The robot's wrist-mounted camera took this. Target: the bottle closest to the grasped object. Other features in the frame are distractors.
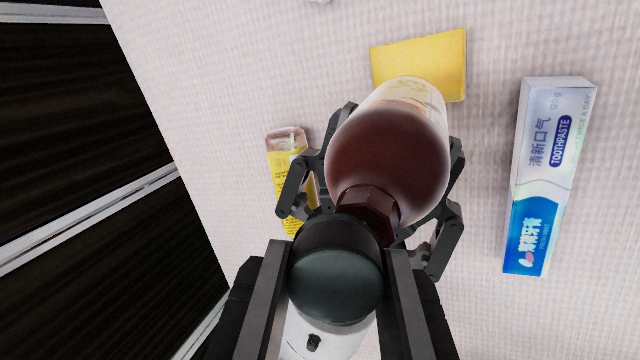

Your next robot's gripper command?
Tilt the grasped object's tail end 14° to the left and 7° further from the camera, pivoting on its leading end. Move the grasped object 5.3 mm to the right and 5.5 mm nearer to the camera. Then push it straight on.
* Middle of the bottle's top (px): [360, 230]
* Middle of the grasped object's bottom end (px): [335, 250]
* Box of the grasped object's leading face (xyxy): [292, 212, 380, 284]
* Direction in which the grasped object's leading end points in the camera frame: [0.06, -0.41, 0.91]
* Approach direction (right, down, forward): [0.32, -0.44, 0.84]
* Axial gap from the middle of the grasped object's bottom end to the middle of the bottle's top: 8.0 mm
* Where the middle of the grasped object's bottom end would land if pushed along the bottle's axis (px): [341, 236]
